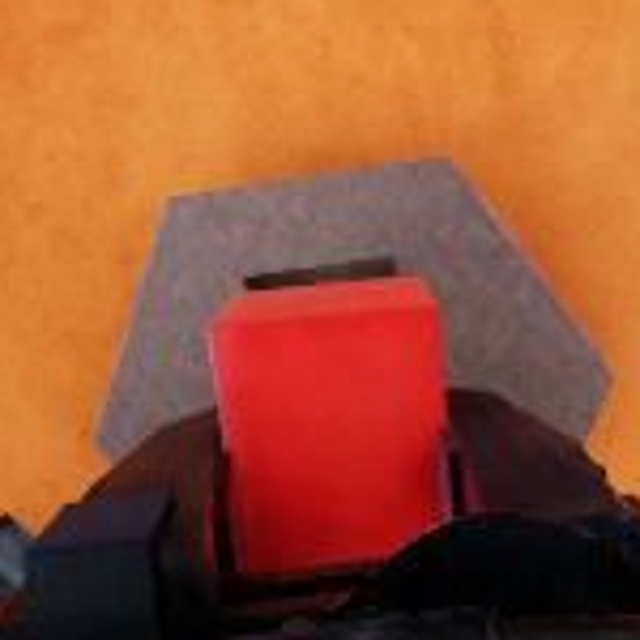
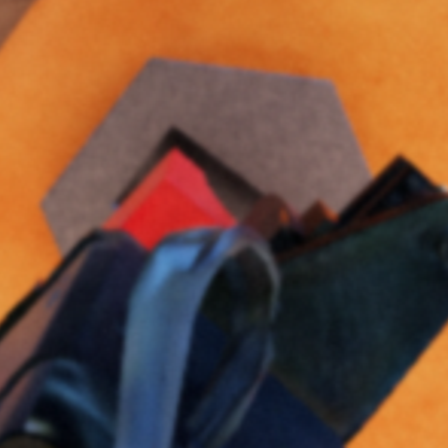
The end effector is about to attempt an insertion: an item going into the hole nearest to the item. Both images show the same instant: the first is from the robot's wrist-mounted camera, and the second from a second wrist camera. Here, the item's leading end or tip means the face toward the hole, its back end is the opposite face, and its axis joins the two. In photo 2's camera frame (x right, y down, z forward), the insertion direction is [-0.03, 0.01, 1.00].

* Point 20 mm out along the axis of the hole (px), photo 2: [234, 242]
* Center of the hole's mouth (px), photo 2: [222, 226]
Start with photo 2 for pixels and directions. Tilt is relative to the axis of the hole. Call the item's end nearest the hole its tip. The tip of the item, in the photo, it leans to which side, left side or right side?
right
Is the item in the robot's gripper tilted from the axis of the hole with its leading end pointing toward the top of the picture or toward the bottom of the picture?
Up
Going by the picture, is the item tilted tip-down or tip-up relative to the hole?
tip-up
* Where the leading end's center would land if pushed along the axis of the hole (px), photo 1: [373, 411]
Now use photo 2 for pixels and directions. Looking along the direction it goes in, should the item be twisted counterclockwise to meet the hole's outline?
Yes.
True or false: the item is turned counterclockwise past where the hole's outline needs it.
False
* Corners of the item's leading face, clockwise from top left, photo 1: [235, 291], [419, 274], [447, 599], [282, 621]
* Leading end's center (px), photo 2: [223, 264]
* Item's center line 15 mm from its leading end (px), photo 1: [348, 489]
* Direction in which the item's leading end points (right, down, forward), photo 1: [-0.12, -0.23, 0.96]
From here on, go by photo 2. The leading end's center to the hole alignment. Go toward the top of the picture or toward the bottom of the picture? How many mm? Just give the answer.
4.4 mm up
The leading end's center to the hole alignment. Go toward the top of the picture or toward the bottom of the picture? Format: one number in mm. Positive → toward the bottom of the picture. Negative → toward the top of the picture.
-4.4
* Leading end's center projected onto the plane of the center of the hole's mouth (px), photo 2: [209, 242]
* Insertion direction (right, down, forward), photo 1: [0.07, -0.23, 0.97]
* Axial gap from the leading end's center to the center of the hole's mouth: 25.8 mm
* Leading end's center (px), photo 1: [348, 455]
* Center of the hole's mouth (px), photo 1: [344, 413]
